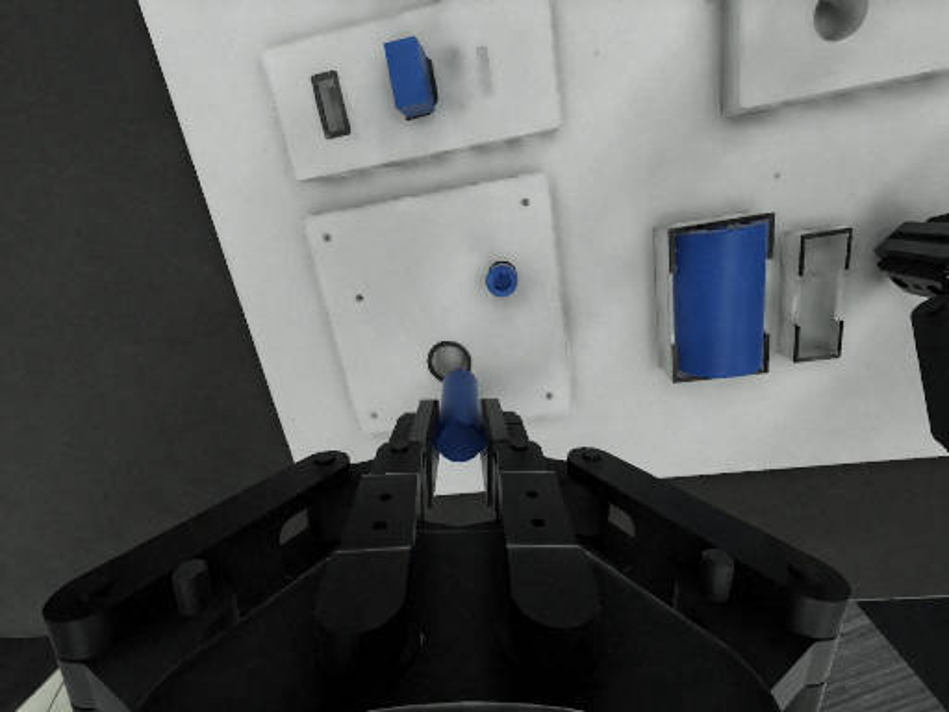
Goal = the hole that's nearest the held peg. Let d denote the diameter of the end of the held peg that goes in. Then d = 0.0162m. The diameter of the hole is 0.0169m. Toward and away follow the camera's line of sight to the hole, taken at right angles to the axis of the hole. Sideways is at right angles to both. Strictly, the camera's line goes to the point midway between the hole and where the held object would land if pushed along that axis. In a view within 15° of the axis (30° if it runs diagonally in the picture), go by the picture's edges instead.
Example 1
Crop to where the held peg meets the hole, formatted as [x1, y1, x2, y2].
[370, 260, 560, 450]
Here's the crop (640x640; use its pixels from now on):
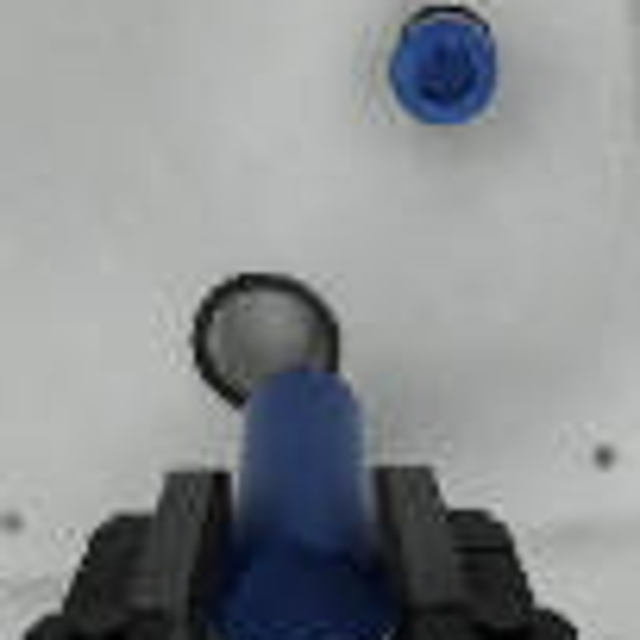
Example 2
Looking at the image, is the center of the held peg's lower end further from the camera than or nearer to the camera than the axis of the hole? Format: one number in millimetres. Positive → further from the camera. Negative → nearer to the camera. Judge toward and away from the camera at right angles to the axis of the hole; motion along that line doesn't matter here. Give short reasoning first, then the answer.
Leading end at (303, 420), hole at (266, 345)
Gap along the axis ≈ 15.5 mm
Pushed straight in, it lands at (318, 380)
Its miss has a component of 12.0 px further from the camera
Scale that way ≈ 6.4 px/mm
Offset = 12.0 / 6.4 = 1.9 mm
So: 1.9
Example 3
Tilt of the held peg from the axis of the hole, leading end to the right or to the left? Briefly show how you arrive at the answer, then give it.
Leading end at (303, 420)
30 mm back along its center line: (301, 523)
If it were straight, that would be at (267, 520)
The difference has a component of 32.6 px to the right
At about 8.71 px/mm, that's 32.6 / 8.71 = 3.7 mm
Its back end leans asin(3.7 / 30) = 7° that way, so its leading end points to the left
So: Left
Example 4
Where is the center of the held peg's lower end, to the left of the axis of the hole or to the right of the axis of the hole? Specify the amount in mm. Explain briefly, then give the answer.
Leading end at (303, 420), hole at (266, 345)
Gap along the axis ≈ 15.5 mm
Pushed straight in, it lands at (318, 380)
Its miss has a component of 60.7 px to the right
Scale that way ≈ 6.95 px/mm
Offset = 60.7 / 6.95 = 8.7 mm
So: 8.7 mm right
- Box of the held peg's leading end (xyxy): [243, 365, 363, 474]
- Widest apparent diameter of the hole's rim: 119 px
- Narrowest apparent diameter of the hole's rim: 110 px
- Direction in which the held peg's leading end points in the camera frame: [-0.02, -0.33, 0.94]
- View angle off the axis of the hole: 22°
